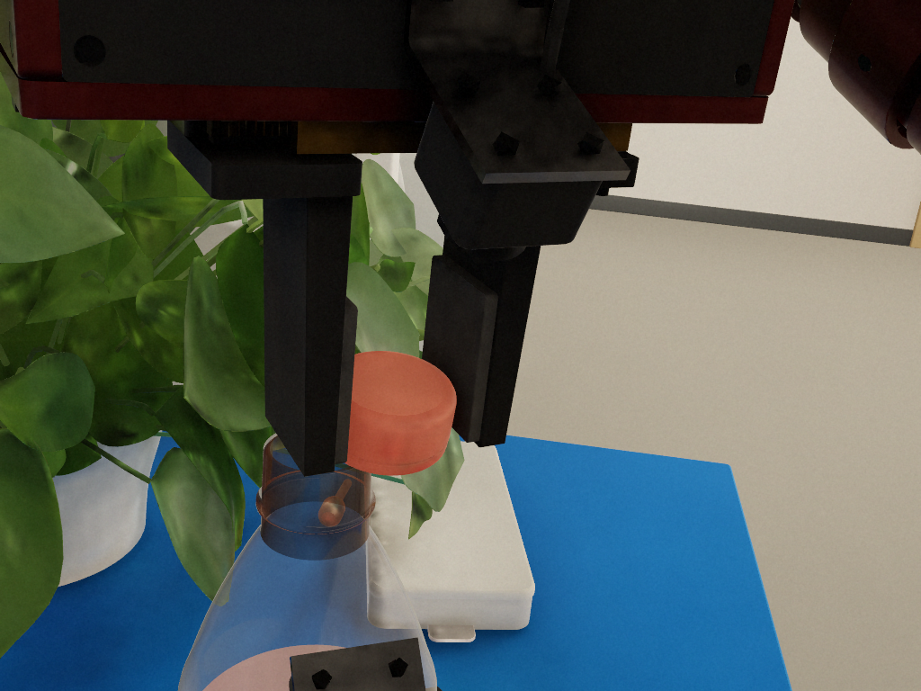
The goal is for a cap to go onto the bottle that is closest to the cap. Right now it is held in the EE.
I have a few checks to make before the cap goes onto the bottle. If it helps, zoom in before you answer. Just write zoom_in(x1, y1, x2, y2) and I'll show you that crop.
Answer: zoom_in(170, 271, 590, 691)
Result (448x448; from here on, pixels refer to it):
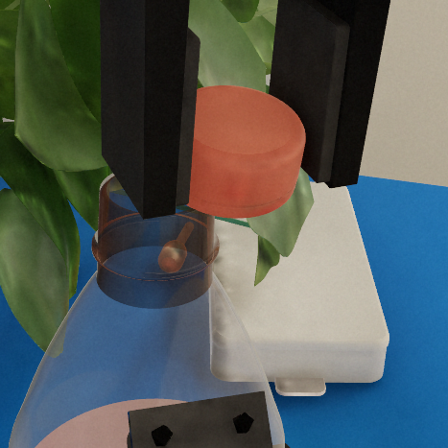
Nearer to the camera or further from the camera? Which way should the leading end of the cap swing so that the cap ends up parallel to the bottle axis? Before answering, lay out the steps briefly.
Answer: If it were straight, the cap would be seen about 63° from end-on
It's seen about 53° from end-on
Its rear end leans 63 - 53 = 10° nearer to the camera, so its leading end points further from the camera
Answer: nearer
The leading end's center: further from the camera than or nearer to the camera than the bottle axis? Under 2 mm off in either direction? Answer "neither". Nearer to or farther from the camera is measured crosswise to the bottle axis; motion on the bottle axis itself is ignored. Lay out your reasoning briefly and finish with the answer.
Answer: Leading end at (228,175), bottle at (158,189)
Gap along the axis ≈ 5.6 mm
Pushed straight on, it lands at (226,198)
Its miss has a component of 6.2 px nearer to the camera
Scale that way ≈ 2.16 px/mm
Offset = 6.2 / 2.16 = 2.9 mm
Answer: nearer
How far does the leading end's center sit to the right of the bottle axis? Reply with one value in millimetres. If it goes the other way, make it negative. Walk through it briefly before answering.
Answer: Leading end at (228,175), bottle at (158,189)
Gap along the axis ≈ 5.6 mm
Pushed straight on, it lands at (226,198)
Its miss has a component of 68.9 px to the right
Scale that way ≈ 4.58 px/mm
Offset = 68.9 / 4.58 = 15.0 mm
Answer: 15.0
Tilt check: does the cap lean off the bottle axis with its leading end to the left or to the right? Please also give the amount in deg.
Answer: 4° left
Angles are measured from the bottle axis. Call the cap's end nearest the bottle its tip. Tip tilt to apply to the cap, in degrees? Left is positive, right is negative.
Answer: -4°
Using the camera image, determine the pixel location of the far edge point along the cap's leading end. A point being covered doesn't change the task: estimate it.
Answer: (229,136)
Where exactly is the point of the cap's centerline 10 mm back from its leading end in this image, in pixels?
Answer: (234,138)
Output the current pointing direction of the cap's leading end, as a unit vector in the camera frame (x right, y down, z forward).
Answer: [-0.17, 0.84, 0.52]
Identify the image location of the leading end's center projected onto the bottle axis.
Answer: (159,166)
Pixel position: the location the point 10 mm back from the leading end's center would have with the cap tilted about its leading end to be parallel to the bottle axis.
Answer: (231,133)
